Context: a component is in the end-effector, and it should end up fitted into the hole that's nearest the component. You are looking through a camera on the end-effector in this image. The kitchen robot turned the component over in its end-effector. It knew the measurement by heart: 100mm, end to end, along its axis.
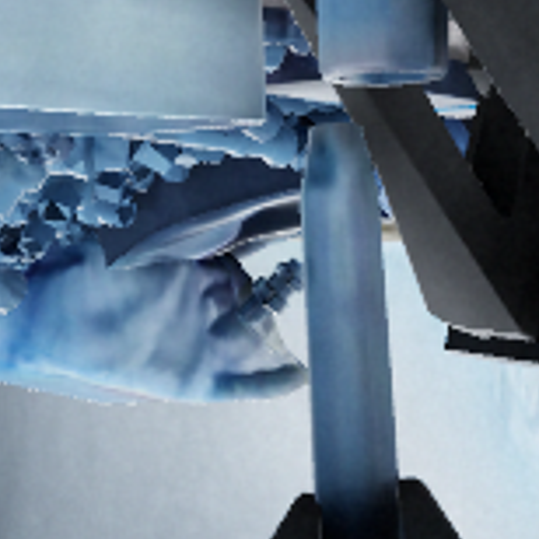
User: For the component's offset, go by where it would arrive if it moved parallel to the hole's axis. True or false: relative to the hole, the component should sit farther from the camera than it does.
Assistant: False

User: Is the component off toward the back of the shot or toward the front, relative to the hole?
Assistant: Toward the back

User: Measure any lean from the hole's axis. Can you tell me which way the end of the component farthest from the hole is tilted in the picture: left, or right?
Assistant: Right

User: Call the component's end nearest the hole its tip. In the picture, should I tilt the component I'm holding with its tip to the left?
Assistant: No

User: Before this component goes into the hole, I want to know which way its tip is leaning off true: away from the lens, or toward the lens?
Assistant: Away from the lens

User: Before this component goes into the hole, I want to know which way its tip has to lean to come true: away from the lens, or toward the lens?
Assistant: Toward the lens

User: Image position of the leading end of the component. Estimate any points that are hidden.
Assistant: (335, 127)

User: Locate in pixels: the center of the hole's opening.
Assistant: (384, 77)

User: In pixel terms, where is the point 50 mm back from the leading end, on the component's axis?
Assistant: (359, 527)

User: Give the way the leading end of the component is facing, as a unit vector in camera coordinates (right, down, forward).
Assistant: [-0.06, -0.99, 0.16]

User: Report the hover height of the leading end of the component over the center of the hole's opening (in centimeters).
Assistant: 0.47 cm

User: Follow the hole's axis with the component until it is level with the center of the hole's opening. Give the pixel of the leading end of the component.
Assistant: (334, 91)

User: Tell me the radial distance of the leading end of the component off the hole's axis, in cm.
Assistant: 1.44 cm
